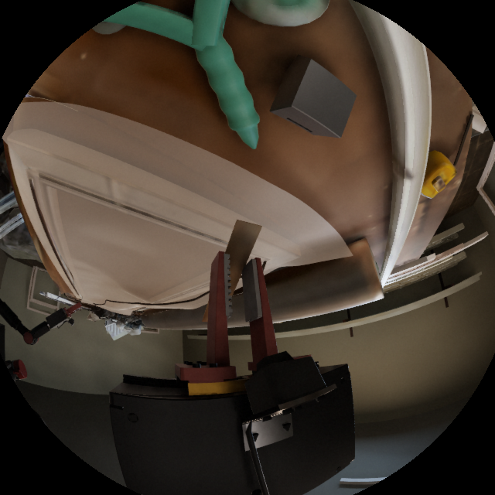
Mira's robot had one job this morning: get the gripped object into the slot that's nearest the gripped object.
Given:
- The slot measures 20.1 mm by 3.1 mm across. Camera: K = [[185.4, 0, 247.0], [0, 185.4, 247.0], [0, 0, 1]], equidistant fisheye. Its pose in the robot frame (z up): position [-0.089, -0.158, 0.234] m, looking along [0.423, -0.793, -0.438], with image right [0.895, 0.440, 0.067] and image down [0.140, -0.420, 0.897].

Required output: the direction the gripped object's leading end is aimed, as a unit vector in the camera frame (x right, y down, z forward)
[0.35, -0.83, -0.43]

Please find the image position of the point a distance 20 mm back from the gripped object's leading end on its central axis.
[239, 248]

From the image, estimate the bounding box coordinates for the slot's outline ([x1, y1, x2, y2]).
[285, 117, 313, 132]

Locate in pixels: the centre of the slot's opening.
[299, 125]

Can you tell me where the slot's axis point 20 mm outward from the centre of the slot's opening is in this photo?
[289, 151]

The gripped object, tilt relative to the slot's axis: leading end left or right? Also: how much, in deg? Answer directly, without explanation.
0°

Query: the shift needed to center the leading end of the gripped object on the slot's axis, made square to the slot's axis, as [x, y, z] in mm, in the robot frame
[10.0, -3.1, -5.0]

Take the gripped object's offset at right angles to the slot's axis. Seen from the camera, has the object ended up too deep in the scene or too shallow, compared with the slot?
Too shallow

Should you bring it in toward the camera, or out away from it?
Out away from it

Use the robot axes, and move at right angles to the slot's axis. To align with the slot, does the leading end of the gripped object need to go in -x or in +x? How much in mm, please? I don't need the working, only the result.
10.0 mm +x

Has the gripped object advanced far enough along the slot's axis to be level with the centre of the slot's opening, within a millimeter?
no

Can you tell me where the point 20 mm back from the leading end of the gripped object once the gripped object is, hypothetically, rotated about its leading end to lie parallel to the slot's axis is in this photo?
[239, 248]

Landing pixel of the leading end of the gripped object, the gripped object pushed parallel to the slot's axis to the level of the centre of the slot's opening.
[291, 117]

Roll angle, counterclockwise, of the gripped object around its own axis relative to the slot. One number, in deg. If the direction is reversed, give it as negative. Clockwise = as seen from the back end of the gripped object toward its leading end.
3

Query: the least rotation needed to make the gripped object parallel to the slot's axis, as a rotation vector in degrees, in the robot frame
[0, 0, 1]

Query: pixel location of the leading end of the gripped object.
[249, 223]

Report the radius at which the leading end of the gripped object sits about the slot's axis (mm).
11.6
